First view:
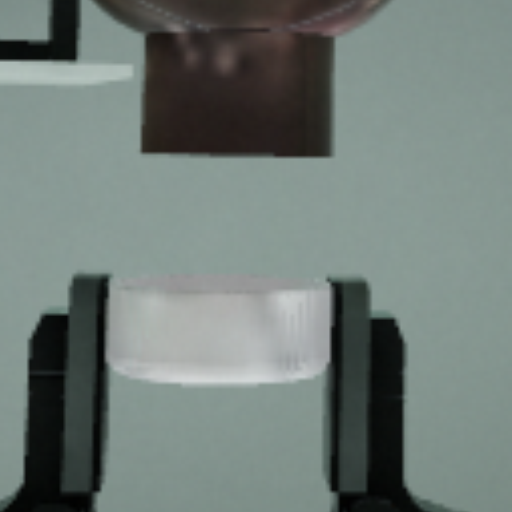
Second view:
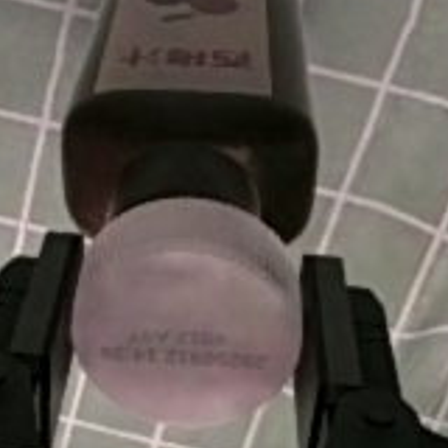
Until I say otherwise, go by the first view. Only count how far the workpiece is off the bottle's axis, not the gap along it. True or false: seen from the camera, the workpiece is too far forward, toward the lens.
False
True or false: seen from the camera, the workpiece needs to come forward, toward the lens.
True
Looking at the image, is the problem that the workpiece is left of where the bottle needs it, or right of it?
It's left of it.
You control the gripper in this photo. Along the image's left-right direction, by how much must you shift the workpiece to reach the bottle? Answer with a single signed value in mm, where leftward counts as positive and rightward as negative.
-2 mm
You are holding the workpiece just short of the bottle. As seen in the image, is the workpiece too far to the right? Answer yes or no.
No
